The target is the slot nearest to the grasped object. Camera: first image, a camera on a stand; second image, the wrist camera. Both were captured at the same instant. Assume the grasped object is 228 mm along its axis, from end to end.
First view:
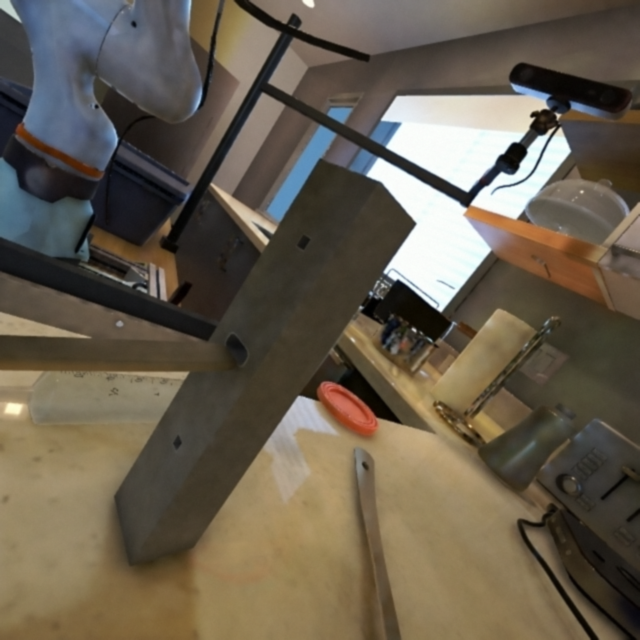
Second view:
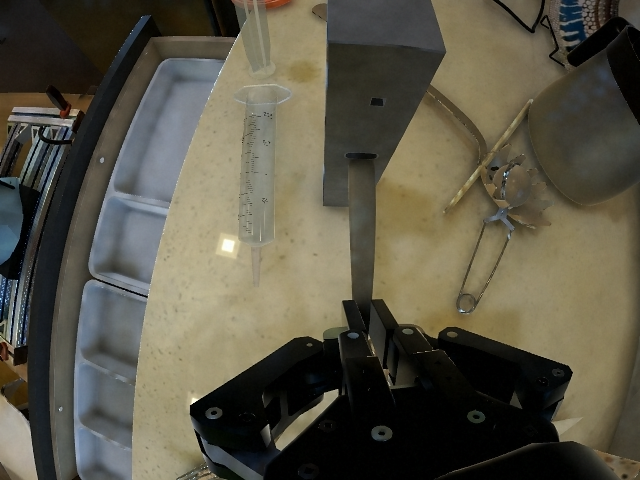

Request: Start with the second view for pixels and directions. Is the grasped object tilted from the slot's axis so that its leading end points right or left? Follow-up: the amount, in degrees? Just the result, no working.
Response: 0 degrees

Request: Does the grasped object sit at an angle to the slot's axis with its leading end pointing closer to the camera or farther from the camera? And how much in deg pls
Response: closer, 9 degrees

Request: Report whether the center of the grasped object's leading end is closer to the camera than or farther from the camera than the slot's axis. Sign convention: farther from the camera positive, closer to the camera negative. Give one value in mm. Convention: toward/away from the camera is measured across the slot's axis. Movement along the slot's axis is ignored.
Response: 4

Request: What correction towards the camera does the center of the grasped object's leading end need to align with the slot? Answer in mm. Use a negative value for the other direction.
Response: 4
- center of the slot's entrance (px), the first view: (236, 349)
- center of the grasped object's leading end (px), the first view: (231, 357)
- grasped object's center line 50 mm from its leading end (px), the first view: (90, 354)
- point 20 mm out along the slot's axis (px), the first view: (193, 339)
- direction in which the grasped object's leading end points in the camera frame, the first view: [0.68, 0.10, 0.73]
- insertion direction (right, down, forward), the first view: [0.61, 0.25, 0.75]
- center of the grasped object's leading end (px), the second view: (361, 159)
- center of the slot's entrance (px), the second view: (361, 155)
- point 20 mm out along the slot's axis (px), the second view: (362, 191)
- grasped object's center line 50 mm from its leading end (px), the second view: (362, 251)
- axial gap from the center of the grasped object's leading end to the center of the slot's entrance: 0 mm
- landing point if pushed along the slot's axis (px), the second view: (361, 158)
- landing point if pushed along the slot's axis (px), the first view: (231, 357)

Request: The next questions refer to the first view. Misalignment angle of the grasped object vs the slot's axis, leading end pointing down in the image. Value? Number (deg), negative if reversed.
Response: -9

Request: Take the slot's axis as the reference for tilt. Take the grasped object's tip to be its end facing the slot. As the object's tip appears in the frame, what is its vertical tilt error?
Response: Tip tilted up
